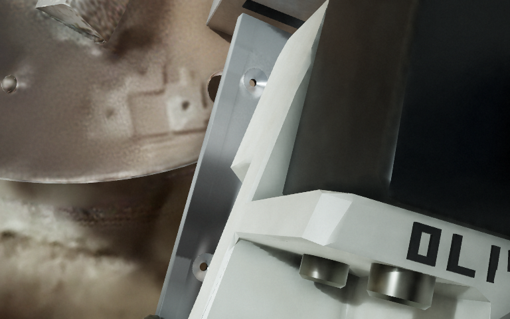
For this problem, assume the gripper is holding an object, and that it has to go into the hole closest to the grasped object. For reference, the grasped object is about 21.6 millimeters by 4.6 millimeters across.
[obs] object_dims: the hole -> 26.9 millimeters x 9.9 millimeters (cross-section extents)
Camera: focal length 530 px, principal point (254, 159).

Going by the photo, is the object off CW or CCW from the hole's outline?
It's off 7.2° CW.

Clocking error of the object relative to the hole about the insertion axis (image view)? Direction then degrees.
CW 7.2 deg

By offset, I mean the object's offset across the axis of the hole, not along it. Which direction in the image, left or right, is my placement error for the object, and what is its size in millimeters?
Left, 3.1 mm

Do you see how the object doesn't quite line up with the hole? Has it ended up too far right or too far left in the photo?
It's ended up too far left.

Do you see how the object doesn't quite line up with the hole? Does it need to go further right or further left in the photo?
It needs to go further right.

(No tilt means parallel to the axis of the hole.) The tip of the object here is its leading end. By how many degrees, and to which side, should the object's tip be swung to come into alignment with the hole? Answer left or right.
2.2 degrees, right

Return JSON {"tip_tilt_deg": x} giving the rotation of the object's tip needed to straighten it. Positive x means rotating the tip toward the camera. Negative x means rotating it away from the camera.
{"tip_tilt_deg": 6.9}

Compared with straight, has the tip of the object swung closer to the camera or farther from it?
farther

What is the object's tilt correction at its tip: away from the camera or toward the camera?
The tip needs 6.9° toward the camera.
